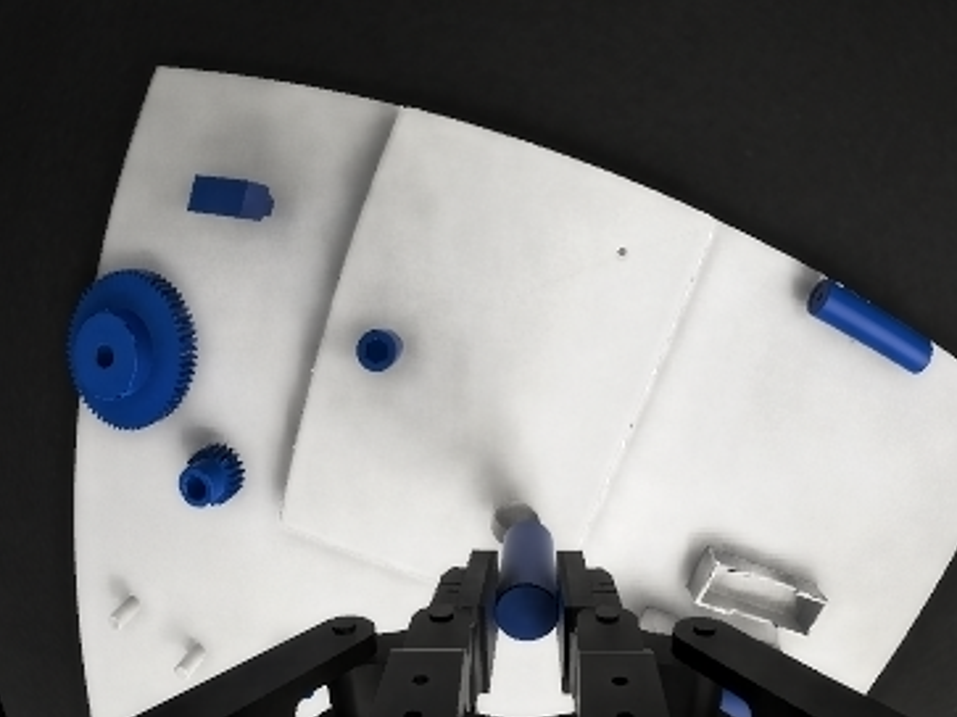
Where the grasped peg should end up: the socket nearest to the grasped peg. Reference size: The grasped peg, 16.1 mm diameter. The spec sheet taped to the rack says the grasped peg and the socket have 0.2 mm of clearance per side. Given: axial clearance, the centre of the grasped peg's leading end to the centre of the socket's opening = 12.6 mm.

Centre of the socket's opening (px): [515, 525]
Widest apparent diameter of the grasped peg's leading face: 50 px
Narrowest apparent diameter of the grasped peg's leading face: 47 px
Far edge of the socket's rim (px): [513, 547]
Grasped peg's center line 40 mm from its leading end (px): [527, 597]
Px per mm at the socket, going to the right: 2.9
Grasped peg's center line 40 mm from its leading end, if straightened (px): [525, 608]
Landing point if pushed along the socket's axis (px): [529, 527]

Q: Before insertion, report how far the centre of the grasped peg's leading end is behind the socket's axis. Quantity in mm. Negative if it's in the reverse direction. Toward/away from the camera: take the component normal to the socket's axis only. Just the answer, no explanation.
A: 0.5

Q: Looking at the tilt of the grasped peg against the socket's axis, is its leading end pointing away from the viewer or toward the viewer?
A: Away
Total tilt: 5°
